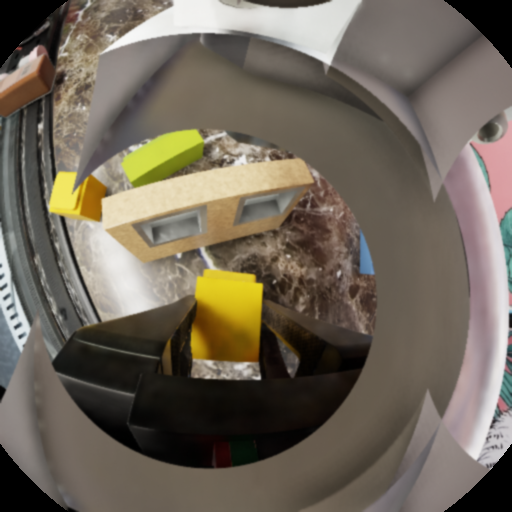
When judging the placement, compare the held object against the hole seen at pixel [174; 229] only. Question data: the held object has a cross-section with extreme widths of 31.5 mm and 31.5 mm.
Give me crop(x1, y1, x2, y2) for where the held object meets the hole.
crop(50, 130, 310, 390)
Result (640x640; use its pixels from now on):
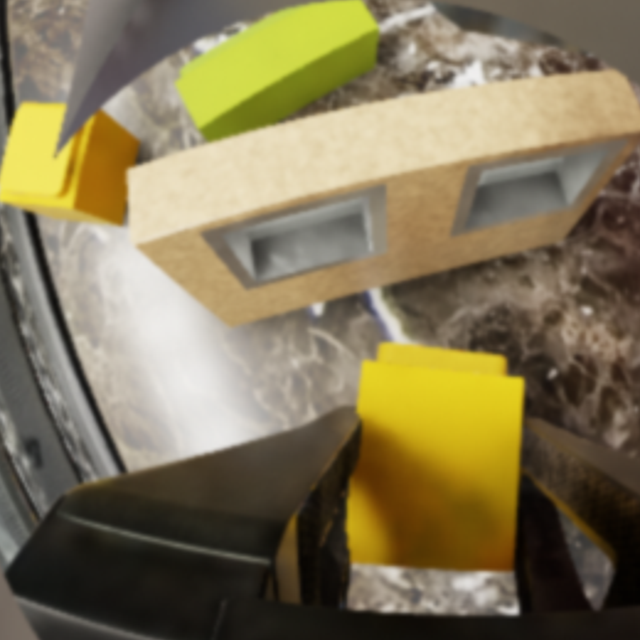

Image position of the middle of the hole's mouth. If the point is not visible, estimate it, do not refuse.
[305, 243]

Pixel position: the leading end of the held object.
[438, 362]

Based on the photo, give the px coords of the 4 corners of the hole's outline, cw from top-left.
[220, 234], [368, 195], [373, 251], [256, 282]

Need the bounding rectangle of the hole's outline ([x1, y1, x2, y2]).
[220, 195, 373, 282]

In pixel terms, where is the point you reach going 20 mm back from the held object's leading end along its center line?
[430, 452]

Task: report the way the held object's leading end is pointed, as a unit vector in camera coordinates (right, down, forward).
[0.06, -0.95, 0.32]

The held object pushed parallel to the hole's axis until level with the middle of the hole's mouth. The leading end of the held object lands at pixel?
[396, 218]

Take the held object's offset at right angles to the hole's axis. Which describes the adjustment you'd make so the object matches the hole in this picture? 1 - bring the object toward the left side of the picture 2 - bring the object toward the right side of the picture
1

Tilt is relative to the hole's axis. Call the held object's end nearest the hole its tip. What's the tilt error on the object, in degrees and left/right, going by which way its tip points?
22° right

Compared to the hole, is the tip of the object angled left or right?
Right.

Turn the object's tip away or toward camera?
toward
